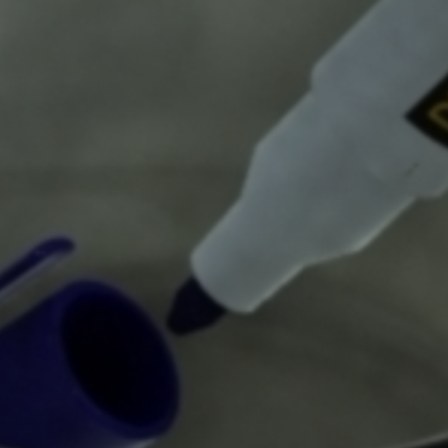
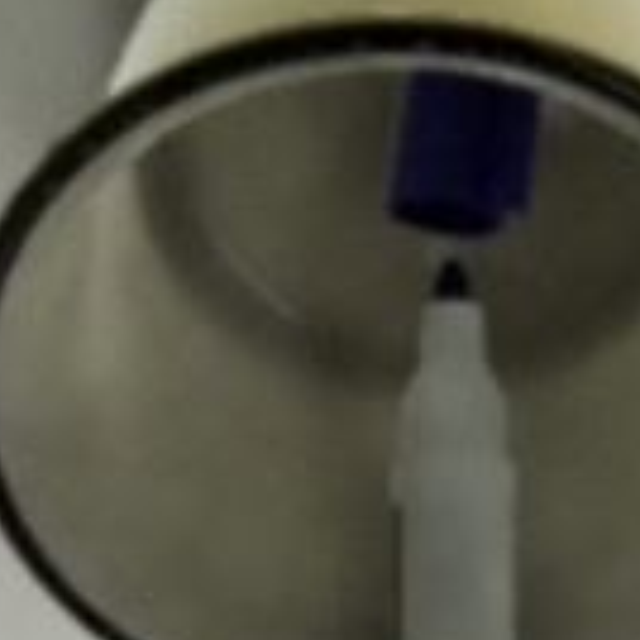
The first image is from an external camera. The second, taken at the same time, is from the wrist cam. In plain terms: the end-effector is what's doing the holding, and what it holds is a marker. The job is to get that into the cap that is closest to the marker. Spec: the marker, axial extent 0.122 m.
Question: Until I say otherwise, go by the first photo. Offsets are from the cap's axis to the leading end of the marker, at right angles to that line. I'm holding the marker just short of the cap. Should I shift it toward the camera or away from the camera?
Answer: I should shift it toward the camera.

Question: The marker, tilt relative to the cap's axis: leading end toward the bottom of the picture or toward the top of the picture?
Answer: Down

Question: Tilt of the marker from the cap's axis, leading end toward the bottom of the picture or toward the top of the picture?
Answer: Down
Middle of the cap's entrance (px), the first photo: [117, 358]
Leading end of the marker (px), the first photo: [171, 330]
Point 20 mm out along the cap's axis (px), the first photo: [281, 255]
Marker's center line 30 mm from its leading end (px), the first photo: [392, 116]
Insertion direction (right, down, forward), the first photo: [-0.76, 0.46, 0.45]
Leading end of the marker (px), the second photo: [451, 257]
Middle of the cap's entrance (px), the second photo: [443, 217]
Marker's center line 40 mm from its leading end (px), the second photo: [454, 557]
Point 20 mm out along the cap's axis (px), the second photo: [422, 364]
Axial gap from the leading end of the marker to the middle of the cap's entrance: 4.6 mm
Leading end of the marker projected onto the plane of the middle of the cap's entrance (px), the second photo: [456, 225]
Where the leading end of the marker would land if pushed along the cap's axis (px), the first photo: [135, 353]
